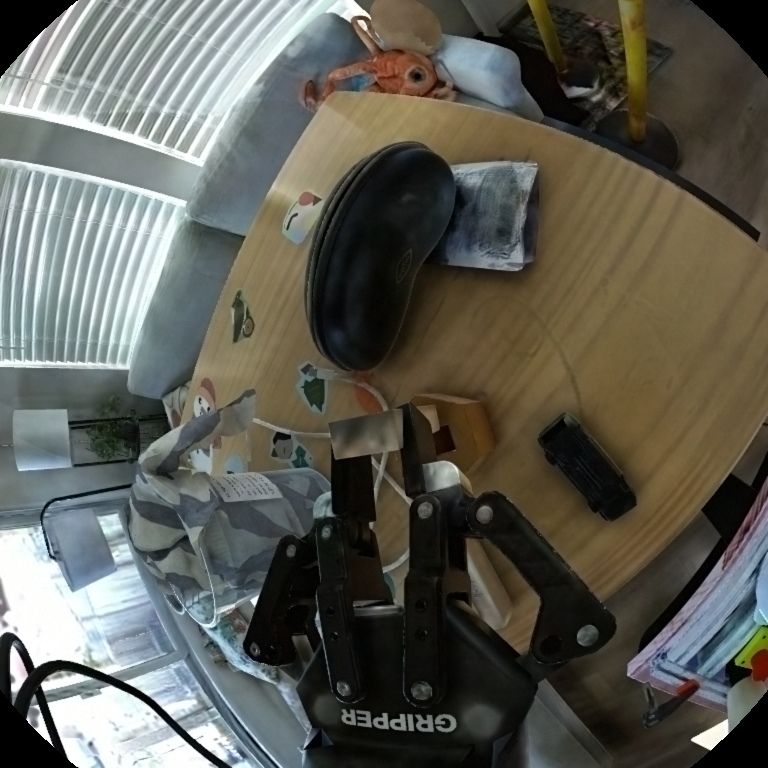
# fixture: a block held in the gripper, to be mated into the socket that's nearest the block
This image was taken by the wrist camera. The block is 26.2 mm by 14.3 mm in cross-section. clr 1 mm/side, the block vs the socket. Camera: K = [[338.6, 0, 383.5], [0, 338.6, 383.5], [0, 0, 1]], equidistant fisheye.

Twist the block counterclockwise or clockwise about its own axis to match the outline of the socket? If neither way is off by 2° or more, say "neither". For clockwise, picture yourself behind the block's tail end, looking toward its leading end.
counterclockwise
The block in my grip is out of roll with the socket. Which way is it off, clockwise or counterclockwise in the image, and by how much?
Clockwise, by 8°.
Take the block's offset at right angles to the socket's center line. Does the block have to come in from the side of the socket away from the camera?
Yes
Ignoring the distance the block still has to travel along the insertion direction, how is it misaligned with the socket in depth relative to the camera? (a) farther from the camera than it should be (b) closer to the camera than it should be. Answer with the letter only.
a
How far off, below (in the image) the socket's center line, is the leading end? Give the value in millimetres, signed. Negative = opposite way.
-14.7
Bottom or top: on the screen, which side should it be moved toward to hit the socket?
bottom
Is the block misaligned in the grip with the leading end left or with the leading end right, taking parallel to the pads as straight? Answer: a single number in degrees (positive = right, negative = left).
-1
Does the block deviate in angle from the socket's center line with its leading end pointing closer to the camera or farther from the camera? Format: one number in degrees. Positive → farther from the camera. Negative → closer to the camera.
14
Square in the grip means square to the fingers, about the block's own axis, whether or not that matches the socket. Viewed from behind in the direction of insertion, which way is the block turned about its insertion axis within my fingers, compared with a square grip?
Clockwise
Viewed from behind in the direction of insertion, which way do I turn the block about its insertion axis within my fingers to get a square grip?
Anticlockwise
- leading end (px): [415, 421]
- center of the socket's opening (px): [430, 444]
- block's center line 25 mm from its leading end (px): [403, 425]
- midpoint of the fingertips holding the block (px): [381, 425]
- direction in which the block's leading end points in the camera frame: [0.35, 0.04, 0.94]
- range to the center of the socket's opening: 19.8 cm
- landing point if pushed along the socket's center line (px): [421, 420]
